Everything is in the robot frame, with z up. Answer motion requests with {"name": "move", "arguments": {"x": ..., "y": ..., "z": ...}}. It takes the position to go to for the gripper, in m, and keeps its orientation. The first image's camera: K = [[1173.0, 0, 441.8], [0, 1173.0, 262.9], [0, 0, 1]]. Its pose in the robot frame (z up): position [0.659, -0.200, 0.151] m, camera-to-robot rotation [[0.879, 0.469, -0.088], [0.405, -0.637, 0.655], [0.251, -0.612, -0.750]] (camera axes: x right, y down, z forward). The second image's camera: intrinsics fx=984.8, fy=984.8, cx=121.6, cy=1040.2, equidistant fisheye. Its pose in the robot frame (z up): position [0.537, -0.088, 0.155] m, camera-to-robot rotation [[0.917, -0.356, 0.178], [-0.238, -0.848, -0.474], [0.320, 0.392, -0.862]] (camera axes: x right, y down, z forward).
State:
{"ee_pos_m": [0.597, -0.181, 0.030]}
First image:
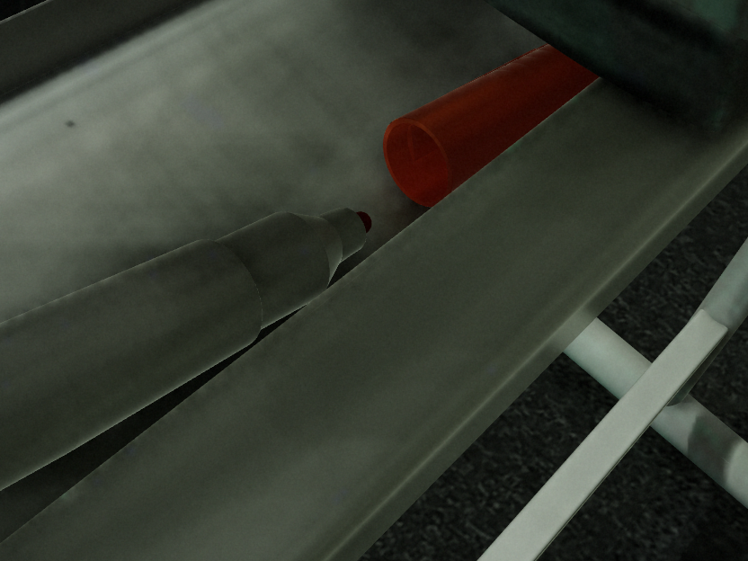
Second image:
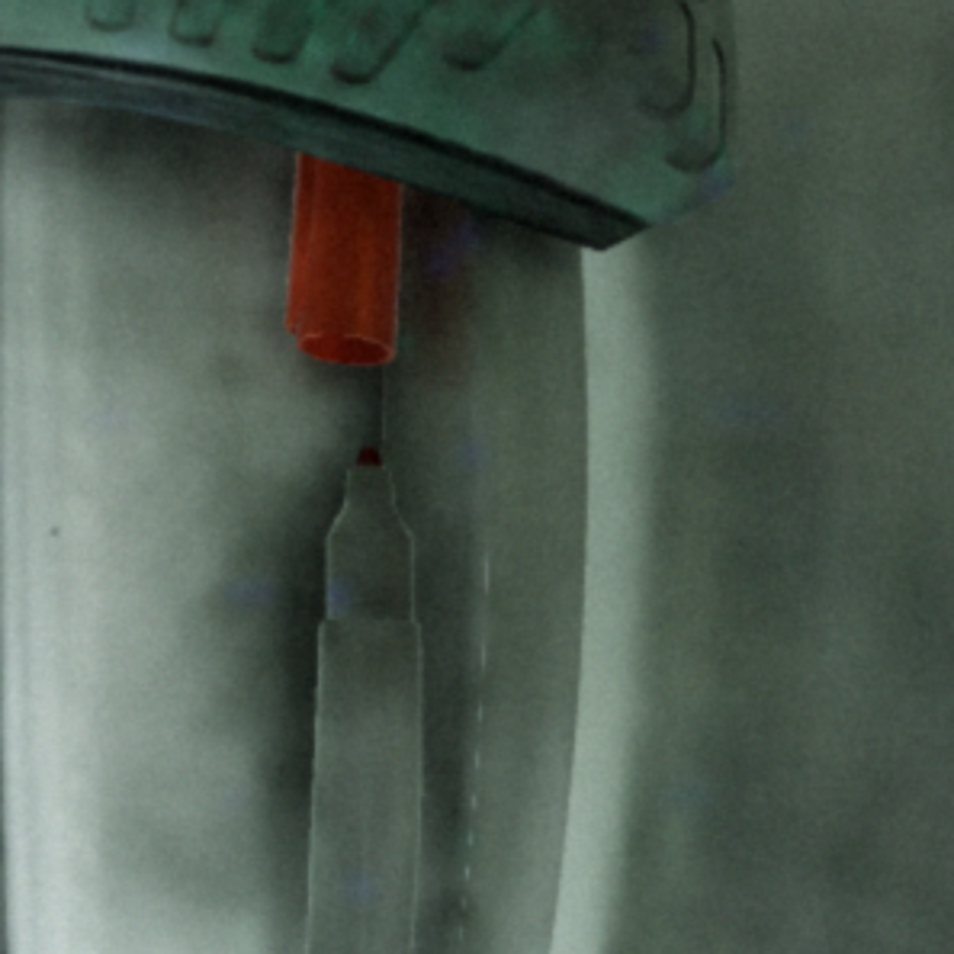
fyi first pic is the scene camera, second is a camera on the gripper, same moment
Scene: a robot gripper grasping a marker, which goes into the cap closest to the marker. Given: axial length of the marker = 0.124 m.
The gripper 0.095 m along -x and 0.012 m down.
{"name": "move", "arguments": {"x": 0.502, "y": -0.181, "z": 0.018}}
